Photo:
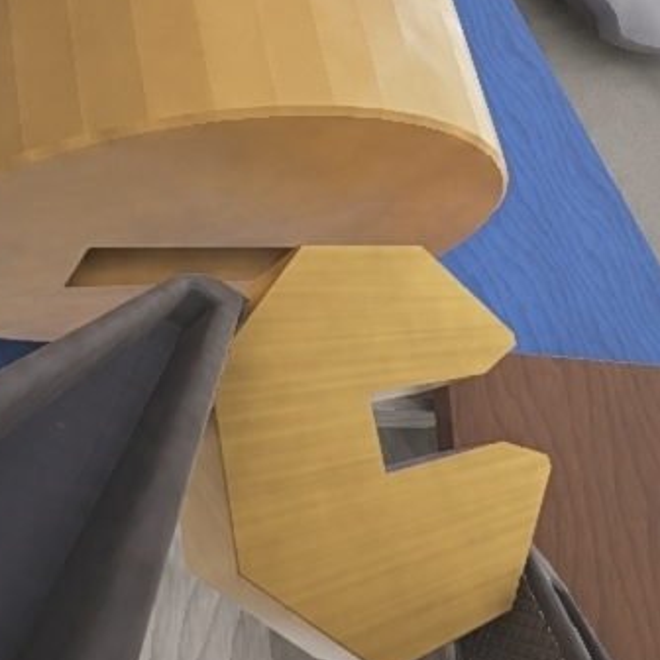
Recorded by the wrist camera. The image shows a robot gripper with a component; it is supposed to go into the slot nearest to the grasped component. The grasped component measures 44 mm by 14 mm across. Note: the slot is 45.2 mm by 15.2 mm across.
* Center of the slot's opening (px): (234, 265)
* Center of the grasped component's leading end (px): (336, 263)
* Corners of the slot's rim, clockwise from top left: (88, 247), (376, 246), (329, 276), (62, 287)
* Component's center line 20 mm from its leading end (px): (369, 417)
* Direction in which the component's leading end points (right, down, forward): [-0.22, -0.94, 0.26]
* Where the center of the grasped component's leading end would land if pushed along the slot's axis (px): (324, 211)
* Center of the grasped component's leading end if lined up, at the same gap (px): (243, 312)

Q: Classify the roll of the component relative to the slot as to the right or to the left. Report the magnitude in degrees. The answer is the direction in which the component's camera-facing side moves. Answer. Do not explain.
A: 2° left

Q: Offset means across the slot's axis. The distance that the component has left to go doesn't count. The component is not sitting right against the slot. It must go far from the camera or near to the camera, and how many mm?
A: Far from the camera, by 15.4 mm.

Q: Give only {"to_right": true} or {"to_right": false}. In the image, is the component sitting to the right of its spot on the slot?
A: {"to_right": true}

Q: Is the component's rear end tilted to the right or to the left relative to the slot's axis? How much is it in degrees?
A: 1° left
